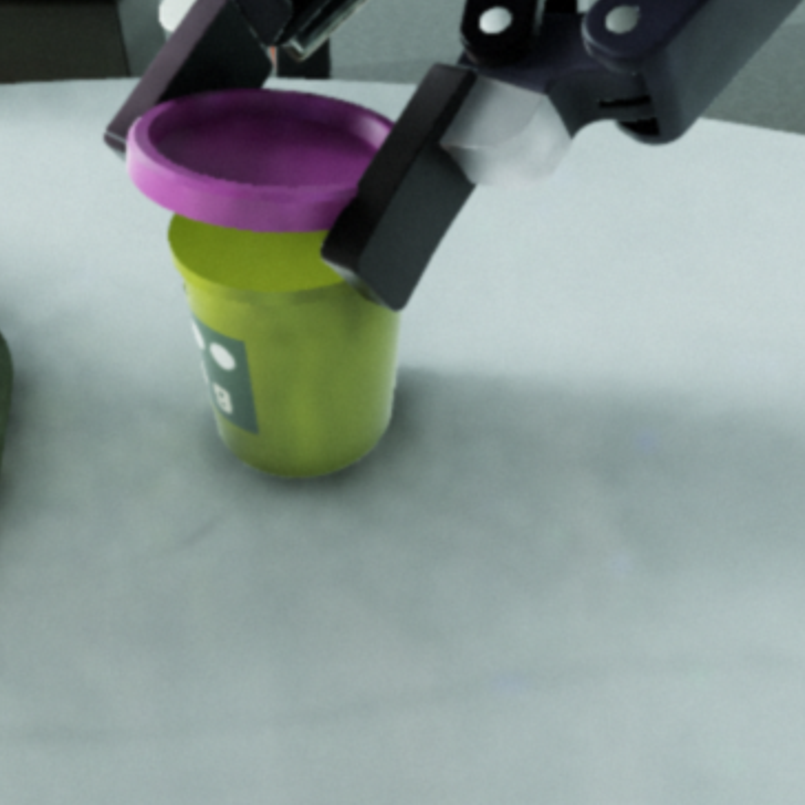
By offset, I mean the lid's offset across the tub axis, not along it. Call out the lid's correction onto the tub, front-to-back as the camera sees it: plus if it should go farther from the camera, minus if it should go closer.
+5.2 mm
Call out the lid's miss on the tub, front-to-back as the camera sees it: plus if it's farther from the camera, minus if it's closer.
-5.2 mm
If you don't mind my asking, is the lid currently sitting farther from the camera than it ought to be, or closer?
closer
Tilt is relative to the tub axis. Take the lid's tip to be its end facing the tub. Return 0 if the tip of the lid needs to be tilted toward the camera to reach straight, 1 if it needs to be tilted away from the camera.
1
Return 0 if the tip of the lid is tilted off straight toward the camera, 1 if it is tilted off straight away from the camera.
0
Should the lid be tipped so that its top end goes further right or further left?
left
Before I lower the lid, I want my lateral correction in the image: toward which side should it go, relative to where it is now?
The right.
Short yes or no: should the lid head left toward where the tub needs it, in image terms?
No
